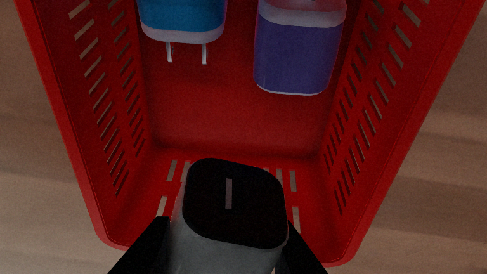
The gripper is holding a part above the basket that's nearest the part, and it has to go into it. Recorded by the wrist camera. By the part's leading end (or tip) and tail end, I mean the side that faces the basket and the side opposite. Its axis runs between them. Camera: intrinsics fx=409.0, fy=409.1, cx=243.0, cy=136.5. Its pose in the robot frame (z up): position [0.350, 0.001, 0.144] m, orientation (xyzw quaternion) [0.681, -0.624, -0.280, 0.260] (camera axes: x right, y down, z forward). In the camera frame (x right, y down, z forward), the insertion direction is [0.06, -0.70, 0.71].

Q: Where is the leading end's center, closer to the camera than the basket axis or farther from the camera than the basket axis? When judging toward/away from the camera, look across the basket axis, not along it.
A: farther
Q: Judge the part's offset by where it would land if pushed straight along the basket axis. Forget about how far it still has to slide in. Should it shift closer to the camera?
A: Yes
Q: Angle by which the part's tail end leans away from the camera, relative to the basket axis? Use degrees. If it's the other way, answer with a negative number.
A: -8.0
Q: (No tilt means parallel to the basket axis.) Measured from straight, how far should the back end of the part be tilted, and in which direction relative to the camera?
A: 8.0°, away from the camera
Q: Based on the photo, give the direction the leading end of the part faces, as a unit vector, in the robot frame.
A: [-0.14, 0.06, -0.99]
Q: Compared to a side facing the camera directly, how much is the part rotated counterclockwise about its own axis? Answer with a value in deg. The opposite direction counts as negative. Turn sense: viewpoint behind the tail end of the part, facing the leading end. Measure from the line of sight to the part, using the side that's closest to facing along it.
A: -13.6
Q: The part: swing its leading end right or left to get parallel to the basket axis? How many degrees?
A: 3.0 degrees right
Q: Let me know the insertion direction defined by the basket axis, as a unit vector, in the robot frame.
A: [0.00, 0.00, -1.00]
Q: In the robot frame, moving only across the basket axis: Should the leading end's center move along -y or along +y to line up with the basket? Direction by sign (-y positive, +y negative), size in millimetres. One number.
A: 1.3
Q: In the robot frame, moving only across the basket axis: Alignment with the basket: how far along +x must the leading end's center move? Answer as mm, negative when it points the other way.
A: 9.3
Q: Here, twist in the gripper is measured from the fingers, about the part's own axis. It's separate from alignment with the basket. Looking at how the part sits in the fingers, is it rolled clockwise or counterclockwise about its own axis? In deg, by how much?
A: 14.0 degrees clockwise
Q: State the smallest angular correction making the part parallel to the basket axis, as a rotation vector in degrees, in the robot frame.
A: [-3, -8, 0]
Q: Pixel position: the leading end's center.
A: (223, 196)
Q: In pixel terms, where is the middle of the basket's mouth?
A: (231, 148)
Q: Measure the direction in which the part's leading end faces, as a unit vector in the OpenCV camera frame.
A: [-0.01, -0.60, 0.80]
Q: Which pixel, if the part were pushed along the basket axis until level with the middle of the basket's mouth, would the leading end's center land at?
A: (226, 167)
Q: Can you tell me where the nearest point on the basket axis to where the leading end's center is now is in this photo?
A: (228, 178)
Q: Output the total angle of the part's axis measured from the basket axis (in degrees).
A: 8.5
